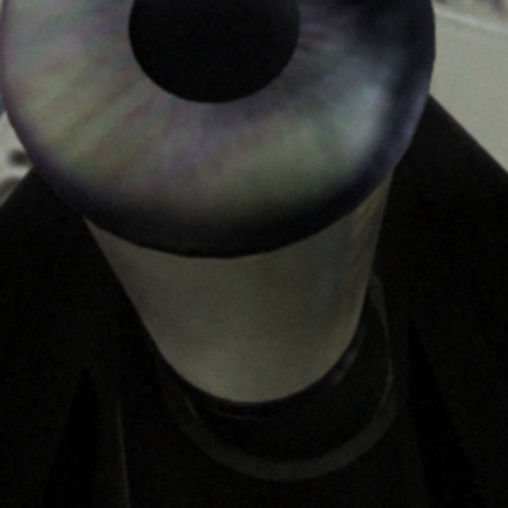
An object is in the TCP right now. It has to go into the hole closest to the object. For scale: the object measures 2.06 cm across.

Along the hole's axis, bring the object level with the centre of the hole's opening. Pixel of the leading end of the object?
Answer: (257, 315)
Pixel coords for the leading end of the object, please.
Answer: (254, 301)
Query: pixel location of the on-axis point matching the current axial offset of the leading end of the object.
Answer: (283, 326)
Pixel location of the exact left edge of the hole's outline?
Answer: (170, 339)
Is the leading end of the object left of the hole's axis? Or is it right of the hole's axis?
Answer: left
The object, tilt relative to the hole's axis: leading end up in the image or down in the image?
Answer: down
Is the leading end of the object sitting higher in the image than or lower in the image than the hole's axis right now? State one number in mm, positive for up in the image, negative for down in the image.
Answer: 2.3
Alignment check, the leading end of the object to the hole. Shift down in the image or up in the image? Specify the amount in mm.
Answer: down, 2.3 mm
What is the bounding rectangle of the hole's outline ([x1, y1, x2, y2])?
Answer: [170, 226, 397, 460]
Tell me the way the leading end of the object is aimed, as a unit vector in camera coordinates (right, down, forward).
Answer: [0.03, 0.45, 0.89]
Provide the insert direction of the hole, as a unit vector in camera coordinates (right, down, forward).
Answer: [0.03, 0.41, 0.91]
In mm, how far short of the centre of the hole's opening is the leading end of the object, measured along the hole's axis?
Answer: Hard to tell from nearly end-on: about 5 to 17 mm. A side view would help.
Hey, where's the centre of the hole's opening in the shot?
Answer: (283, 339)
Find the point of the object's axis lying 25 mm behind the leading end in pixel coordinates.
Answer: (243, 226)
